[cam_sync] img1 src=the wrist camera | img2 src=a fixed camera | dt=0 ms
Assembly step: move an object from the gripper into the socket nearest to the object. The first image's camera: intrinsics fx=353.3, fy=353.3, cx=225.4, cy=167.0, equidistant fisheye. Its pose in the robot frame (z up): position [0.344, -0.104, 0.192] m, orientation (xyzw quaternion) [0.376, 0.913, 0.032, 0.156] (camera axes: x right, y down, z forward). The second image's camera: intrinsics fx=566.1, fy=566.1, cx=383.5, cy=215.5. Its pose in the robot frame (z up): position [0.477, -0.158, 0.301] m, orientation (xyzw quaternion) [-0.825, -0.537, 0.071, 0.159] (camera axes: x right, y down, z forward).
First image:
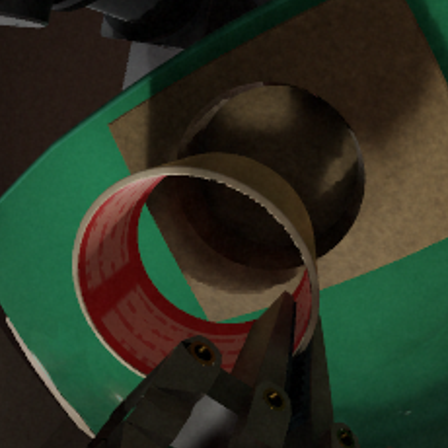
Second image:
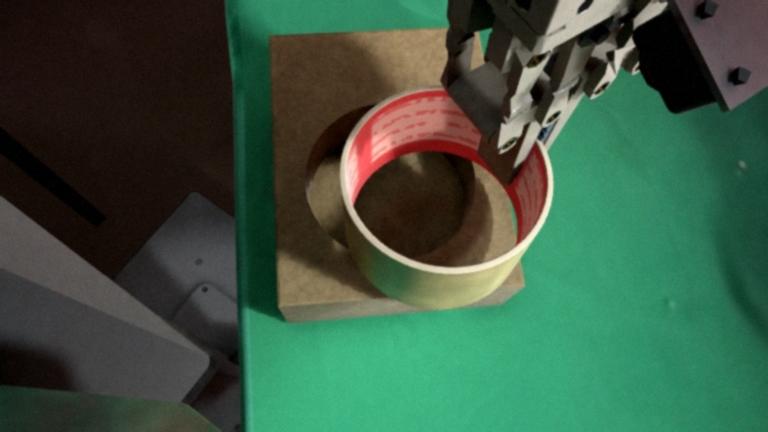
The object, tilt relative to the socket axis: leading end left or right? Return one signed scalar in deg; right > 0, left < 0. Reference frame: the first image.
-3
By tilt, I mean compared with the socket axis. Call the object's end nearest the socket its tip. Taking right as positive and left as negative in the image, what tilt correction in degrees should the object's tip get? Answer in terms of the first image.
3°
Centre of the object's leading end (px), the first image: (218, 247)
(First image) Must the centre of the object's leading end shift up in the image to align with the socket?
Yes
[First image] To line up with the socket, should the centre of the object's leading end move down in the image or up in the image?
Up
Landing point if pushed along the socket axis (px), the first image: (225, 237)
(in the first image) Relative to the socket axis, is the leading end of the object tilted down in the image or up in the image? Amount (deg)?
Down, 4°
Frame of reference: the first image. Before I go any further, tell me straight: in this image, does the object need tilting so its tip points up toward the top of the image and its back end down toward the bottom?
Yes
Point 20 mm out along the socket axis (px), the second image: (393, 160)
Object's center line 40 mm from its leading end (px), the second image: (443, 182)
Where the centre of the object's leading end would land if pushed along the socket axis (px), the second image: (430, 230)
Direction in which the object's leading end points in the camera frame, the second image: [-0.02, 0.41, 0.91]
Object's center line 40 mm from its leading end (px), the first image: (191, 287)
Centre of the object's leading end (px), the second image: (433, 223)
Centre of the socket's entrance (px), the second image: (390, 177)
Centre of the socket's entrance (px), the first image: (266, 181)
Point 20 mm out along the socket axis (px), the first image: (258, 192)
